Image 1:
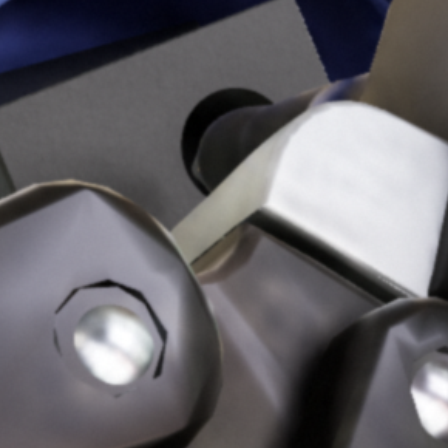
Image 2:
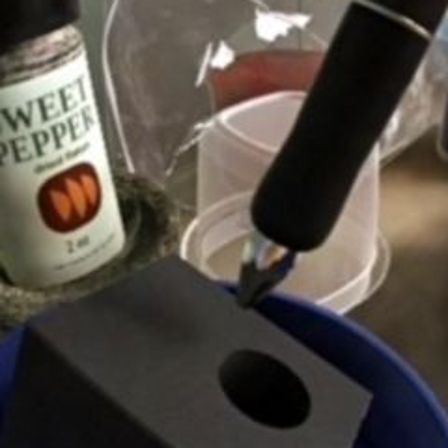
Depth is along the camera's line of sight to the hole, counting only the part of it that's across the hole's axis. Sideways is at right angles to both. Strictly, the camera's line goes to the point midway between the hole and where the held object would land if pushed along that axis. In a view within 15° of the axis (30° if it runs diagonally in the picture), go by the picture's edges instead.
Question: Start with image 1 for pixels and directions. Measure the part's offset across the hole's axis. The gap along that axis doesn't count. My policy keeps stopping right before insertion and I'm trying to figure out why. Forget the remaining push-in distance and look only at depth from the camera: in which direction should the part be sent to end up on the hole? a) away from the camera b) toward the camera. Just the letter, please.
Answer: a

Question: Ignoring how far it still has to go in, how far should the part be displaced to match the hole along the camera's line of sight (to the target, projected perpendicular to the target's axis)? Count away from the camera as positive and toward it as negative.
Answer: +10 mm

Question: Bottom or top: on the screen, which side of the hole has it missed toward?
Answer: bottom

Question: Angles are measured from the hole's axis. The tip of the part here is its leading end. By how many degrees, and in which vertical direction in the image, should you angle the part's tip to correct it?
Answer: 2° down
